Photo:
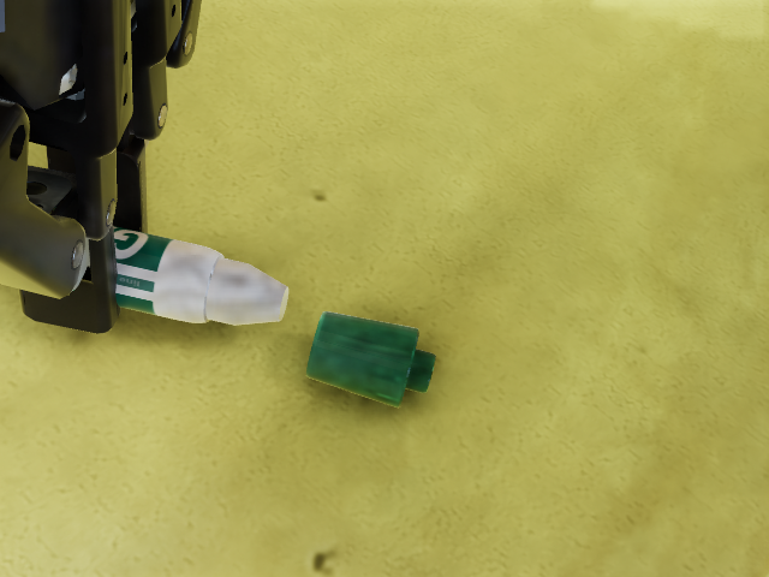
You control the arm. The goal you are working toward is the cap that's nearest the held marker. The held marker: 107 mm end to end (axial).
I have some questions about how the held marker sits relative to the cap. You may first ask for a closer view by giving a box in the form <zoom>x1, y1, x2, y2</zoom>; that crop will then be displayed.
<zoom>120, 180, 410, 470</zoom>
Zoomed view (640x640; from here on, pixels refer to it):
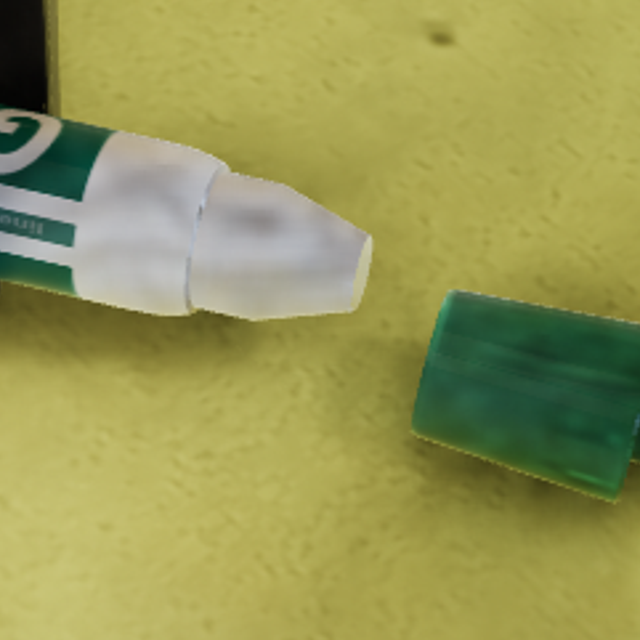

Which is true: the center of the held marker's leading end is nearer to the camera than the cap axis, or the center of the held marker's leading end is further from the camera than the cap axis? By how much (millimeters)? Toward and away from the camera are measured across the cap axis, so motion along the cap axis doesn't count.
Hard to tell from this view: probably between 11.0 mm nearer and 5.0 mm further. I'd look again from closer, or from another side.

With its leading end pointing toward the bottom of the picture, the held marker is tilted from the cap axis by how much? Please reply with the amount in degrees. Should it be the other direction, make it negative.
-2

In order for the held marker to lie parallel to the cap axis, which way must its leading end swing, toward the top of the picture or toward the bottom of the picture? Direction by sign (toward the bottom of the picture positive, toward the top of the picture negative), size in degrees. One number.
2

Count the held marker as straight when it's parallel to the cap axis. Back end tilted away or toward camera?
away

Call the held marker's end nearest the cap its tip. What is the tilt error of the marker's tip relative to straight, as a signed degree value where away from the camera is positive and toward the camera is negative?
-3°

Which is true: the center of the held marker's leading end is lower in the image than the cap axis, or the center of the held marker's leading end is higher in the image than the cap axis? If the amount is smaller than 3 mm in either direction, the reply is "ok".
Higher

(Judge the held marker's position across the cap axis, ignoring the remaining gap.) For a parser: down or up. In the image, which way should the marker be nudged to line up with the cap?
down

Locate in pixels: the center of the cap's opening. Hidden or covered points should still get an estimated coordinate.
(430, 361)

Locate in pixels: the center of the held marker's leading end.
(362, 273)

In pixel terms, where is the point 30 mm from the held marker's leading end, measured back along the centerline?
(82, 210)

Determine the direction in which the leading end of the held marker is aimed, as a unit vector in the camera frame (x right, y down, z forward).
[0.97, 0.22, -0.08]

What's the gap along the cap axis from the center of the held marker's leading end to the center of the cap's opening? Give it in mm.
8.5 mm

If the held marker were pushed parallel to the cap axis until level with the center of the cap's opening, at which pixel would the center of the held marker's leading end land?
(442, 294)
